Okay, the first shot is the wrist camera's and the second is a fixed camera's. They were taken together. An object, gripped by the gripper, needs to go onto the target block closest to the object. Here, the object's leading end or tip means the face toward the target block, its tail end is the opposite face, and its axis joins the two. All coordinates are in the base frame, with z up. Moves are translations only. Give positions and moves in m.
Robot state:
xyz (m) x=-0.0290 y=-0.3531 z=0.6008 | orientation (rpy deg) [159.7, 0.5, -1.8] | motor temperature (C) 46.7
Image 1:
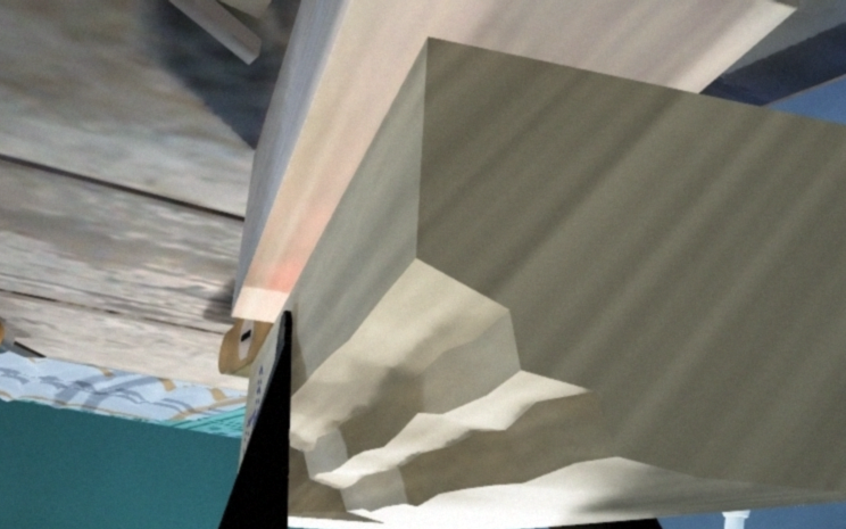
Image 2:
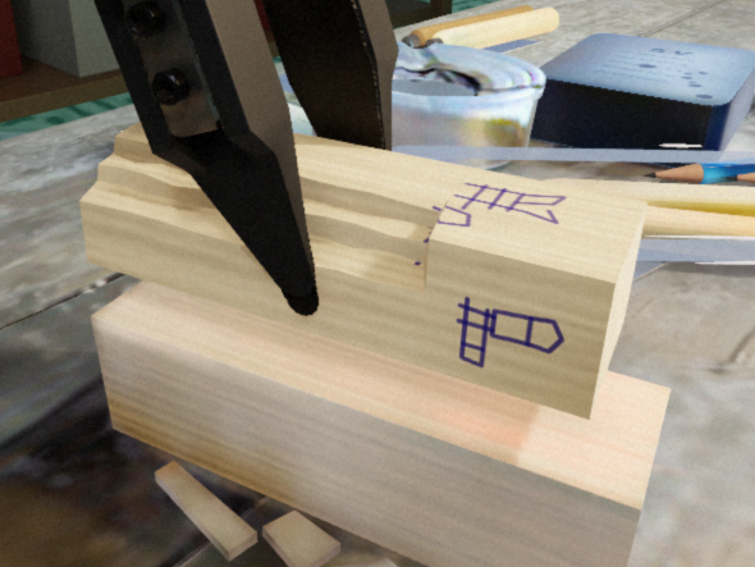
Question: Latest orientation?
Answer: [159.7, 0.5, -1.8]
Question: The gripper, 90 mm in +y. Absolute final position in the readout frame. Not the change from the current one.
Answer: x=-0.0290 y=-0.2631 z=0.6008
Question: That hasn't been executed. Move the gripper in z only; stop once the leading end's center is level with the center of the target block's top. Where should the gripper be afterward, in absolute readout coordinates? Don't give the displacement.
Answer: x=-0.0290 y=-0.3531 z=0.5906
